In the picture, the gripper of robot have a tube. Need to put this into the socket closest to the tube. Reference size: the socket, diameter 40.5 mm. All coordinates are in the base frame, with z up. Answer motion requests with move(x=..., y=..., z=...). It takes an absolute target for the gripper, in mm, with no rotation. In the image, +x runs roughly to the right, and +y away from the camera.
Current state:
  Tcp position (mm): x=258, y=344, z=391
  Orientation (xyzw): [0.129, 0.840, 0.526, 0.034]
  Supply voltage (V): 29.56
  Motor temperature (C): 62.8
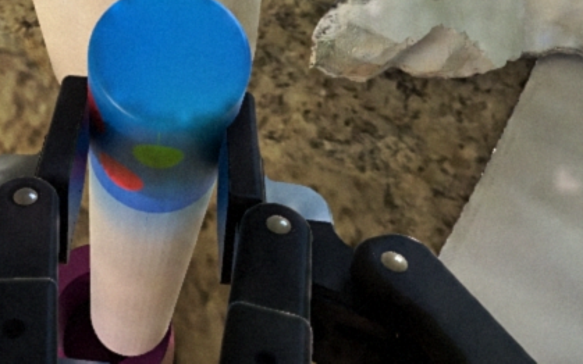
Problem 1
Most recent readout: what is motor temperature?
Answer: 62.8 C

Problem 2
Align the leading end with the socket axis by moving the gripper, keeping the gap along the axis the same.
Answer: move(x=243, y=346, z=391)
